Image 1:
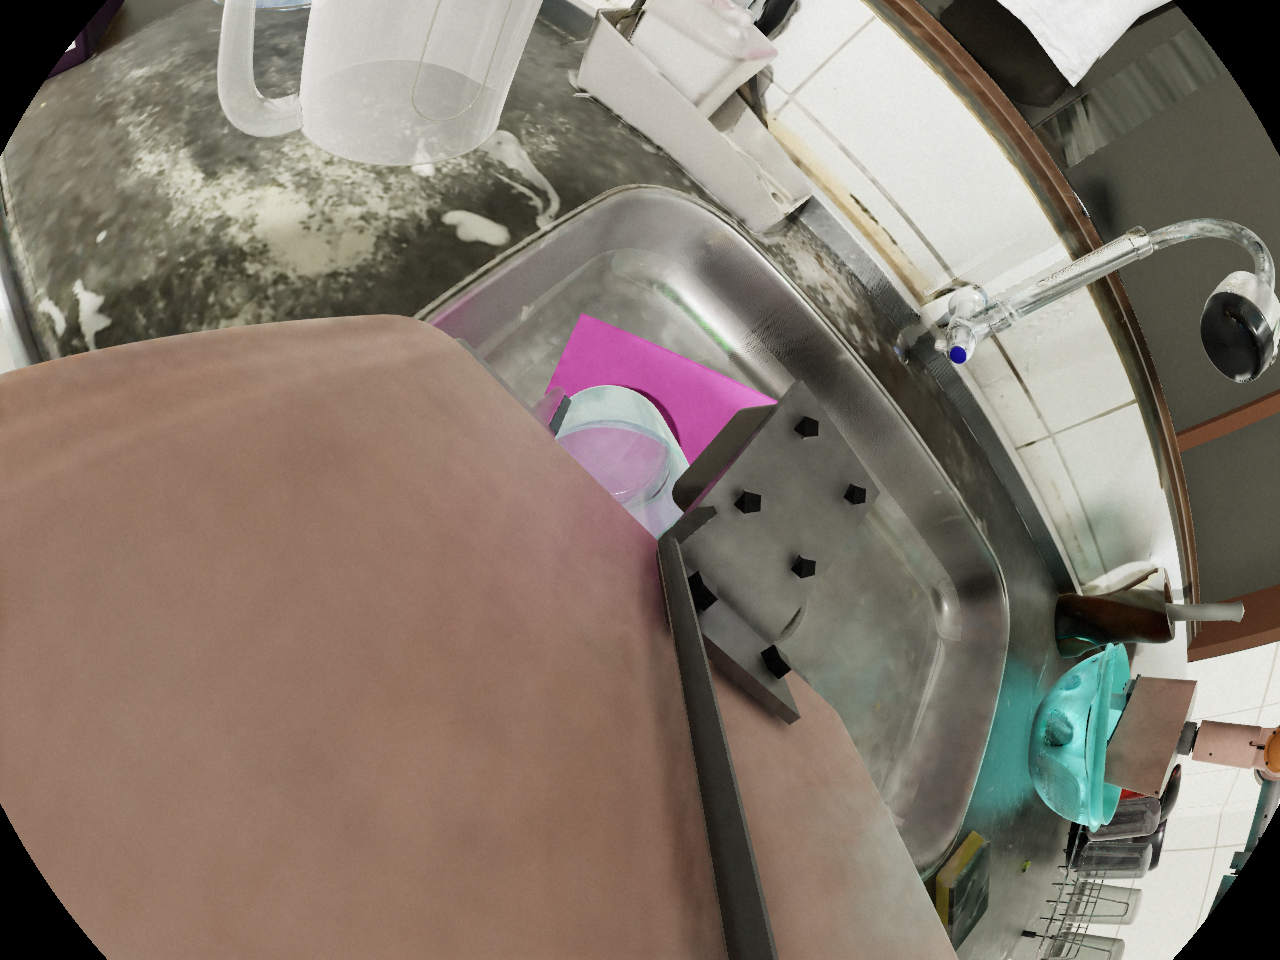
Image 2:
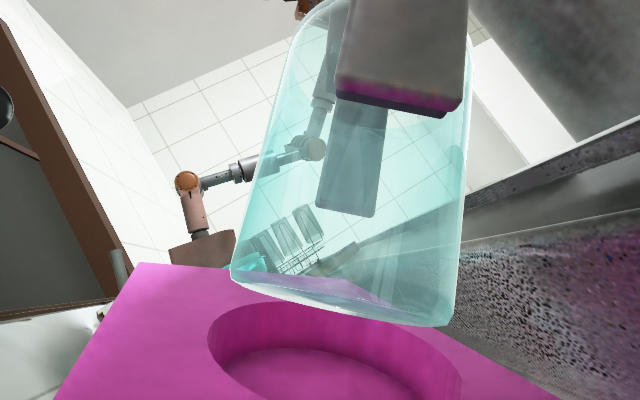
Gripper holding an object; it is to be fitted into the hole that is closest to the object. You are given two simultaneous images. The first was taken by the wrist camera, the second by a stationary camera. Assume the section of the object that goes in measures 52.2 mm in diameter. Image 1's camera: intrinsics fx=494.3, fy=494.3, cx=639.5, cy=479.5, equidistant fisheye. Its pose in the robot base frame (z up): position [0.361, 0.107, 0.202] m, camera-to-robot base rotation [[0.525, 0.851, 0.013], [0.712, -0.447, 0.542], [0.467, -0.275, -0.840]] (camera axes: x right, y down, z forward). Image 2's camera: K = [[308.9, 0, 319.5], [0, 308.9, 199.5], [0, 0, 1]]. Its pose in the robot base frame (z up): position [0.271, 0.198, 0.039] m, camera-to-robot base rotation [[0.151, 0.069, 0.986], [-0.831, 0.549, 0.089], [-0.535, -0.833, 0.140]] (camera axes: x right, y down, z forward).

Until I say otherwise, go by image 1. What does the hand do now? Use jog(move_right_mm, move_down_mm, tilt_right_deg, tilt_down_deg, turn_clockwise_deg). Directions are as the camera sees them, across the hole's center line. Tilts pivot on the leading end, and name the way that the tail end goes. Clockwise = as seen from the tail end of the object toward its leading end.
jog(0.9, 3.2, -11, -16, 0)

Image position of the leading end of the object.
(607, 443)

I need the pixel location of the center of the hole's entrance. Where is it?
(614, 450)

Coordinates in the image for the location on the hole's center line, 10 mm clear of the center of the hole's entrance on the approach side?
(609, 451)

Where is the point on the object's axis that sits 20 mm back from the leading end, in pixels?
(607, 460)

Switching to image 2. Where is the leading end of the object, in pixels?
(334, 306)

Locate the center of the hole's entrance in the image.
(332, 341)

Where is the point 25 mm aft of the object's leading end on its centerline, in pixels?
(351, 208)

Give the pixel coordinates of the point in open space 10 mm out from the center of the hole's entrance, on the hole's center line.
(340, 300)

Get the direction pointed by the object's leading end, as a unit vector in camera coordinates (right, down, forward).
[-0.20, 0.91, -0.37]

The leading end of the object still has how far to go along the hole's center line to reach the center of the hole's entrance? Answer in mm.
9.2 mm

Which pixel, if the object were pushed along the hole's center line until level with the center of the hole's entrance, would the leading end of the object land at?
(327, 345)

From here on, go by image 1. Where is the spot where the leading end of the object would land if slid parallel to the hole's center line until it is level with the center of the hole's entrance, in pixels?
(612, 443)

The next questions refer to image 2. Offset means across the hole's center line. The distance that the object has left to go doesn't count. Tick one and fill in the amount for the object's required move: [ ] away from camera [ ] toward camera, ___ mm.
Away from camera, 3.1 mm

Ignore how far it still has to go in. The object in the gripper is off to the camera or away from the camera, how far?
To the camera, 3.1 mm.
